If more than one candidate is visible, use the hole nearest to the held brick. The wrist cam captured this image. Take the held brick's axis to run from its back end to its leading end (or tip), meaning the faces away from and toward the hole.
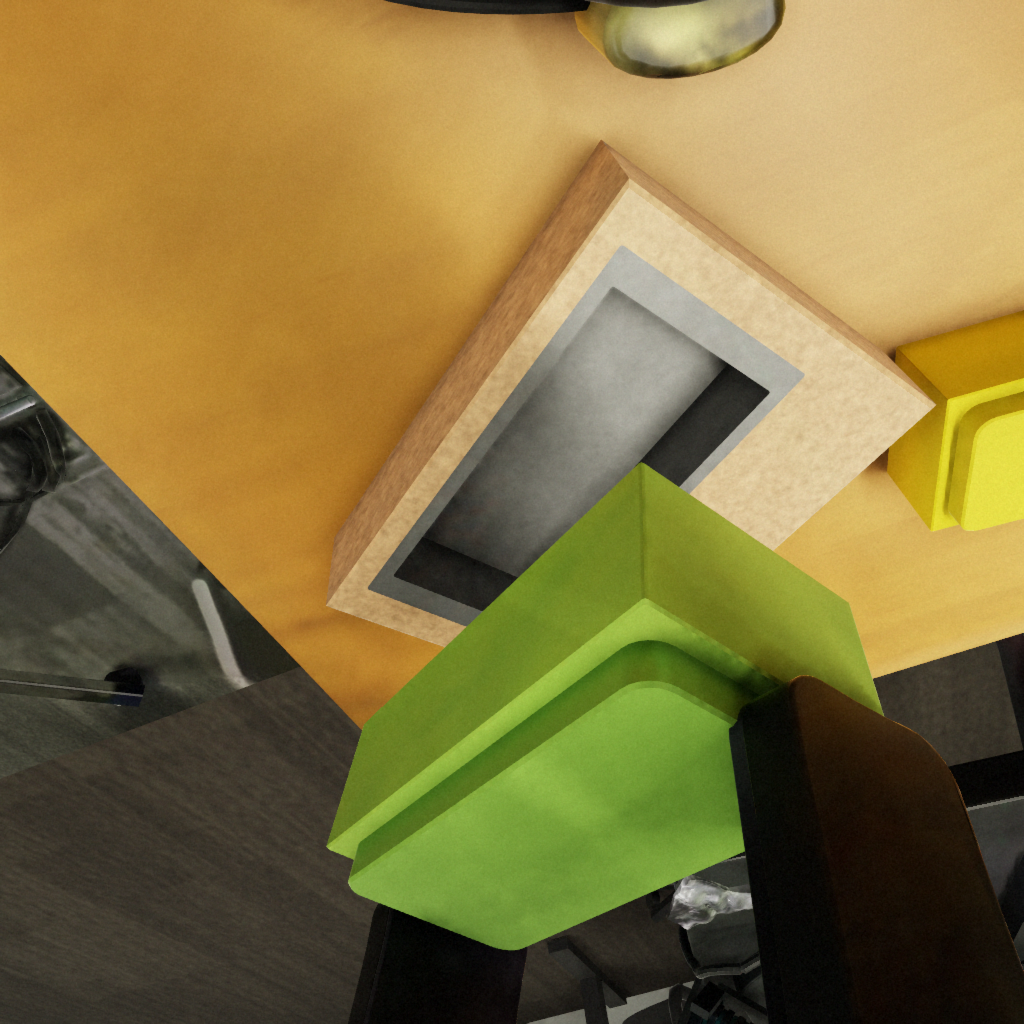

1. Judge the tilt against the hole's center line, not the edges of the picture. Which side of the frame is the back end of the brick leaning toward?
Left
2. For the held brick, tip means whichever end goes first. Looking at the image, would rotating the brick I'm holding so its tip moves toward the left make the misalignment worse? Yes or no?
No
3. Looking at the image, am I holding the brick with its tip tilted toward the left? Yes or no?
No
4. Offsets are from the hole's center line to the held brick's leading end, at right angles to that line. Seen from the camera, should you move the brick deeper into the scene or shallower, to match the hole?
Deeper
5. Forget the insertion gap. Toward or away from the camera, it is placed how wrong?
Too much toward the camera
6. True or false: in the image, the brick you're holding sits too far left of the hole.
True
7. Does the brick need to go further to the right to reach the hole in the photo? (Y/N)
Y
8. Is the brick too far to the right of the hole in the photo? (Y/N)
N
